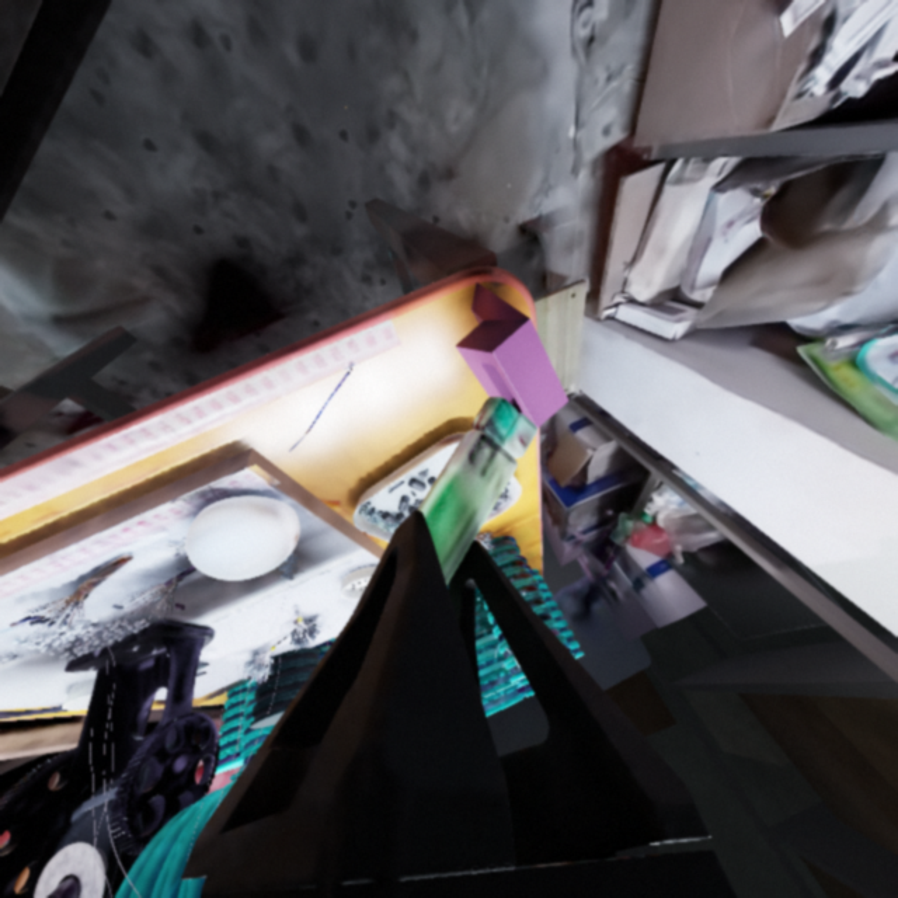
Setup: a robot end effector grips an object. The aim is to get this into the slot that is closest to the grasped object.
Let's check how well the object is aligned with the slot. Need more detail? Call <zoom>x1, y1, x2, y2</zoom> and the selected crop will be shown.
<zoom>360, 290, 680, 610</zoom>
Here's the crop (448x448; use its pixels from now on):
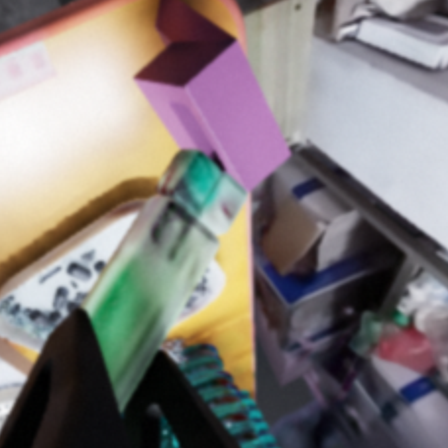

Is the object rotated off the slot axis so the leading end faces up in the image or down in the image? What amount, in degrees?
16° up

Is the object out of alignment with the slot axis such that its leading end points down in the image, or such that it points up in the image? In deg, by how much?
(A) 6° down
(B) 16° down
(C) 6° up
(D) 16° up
D

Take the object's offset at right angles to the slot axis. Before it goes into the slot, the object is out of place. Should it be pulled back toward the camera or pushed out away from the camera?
Pushed out

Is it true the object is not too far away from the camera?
Yes

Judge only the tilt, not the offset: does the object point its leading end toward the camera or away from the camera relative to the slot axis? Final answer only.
away

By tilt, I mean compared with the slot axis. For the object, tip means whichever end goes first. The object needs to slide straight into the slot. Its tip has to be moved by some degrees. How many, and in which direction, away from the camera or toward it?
6 degrees, toward the camera.

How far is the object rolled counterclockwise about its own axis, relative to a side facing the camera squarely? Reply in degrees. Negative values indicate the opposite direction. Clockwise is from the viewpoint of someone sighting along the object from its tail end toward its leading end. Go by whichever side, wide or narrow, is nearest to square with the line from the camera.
-36

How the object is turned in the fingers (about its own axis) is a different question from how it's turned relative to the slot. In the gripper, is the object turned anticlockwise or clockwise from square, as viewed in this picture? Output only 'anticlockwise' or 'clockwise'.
clockwise

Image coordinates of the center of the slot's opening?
(198, 138)

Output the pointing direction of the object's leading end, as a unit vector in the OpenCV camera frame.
[0.53, -0.84, 0.10]

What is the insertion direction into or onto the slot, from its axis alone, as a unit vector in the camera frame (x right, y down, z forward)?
[0.75, -0.66, -0.01]

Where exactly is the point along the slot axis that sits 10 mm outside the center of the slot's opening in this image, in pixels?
(176, 157)

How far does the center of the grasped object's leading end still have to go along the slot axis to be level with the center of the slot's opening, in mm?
5.5 mm

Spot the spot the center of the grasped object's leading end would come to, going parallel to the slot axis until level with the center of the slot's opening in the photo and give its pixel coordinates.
(231, 157)

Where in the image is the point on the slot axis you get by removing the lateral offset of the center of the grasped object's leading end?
(186, 148)
